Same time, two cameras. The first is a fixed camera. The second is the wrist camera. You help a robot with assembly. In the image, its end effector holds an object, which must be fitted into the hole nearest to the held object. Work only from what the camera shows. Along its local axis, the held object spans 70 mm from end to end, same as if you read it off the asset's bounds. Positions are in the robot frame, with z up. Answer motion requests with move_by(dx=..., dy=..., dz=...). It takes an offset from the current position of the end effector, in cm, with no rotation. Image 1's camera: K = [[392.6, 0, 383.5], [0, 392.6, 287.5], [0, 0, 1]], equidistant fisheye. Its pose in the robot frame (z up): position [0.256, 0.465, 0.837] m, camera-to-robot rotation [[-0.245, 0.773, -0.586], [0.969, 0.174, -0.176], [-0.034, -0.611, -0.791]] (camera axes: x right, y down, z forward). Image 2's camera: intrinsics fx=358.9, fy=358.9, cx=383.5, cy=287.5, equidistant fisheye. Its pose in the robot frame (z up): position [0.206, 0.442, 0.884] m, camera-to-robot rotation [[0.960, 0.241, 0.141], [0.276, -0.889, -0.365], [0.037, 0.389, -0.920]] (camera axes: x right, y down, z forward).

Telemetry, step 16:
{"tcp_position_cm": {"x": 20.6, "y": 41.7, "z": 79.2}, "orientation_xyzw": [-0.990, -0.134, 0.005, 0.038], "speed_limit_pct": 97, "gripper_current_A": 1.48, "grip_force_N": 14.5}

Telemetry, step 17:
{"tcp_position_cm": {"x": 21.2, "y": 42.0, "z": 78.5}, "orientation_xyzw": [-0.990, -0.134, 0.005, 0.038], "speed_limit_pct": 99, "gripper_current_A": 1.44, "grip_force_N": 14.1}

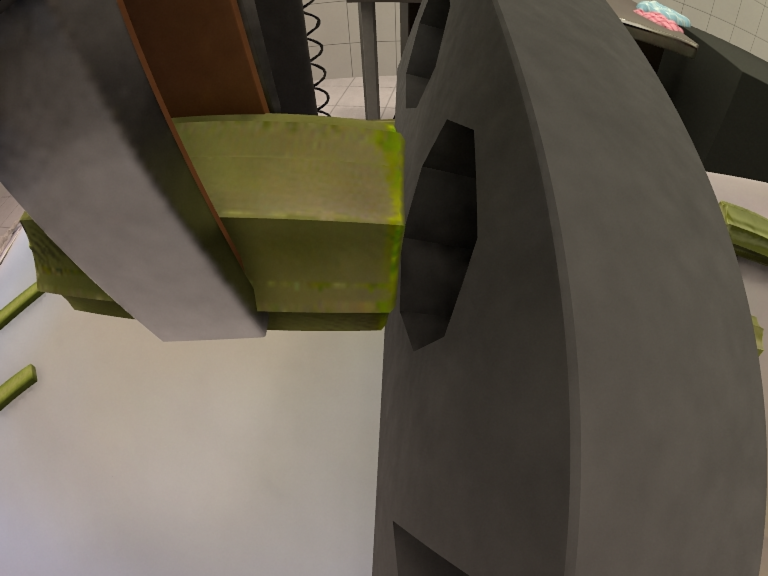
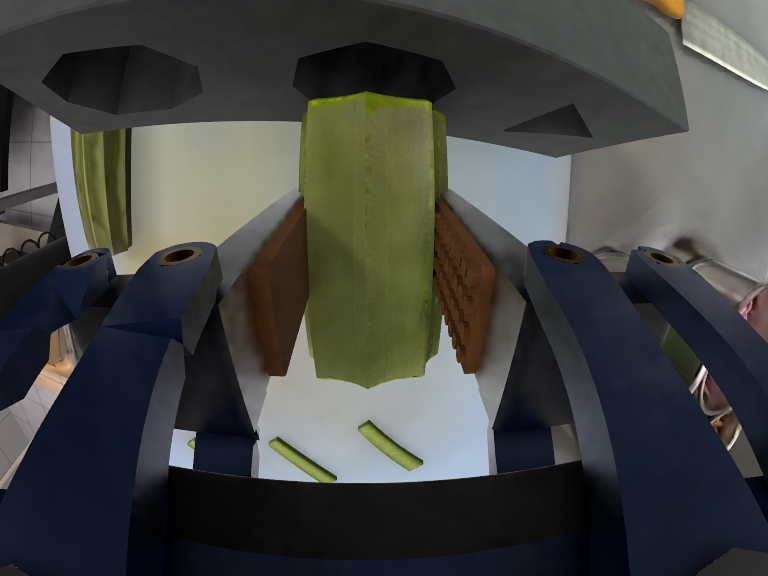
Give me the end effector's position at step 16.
{"x": 20.6, "y": 41.7, "z": 79.2}

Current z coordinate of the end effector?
78.5 cm

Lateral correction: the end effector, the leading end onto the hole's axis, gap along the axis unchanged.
move_by(dx=0.0, dy=0.0, dz=0.0)

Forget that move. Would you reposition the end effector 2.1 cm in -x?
move_by(dx=-2.1, dy=0.0, dz=0.0)
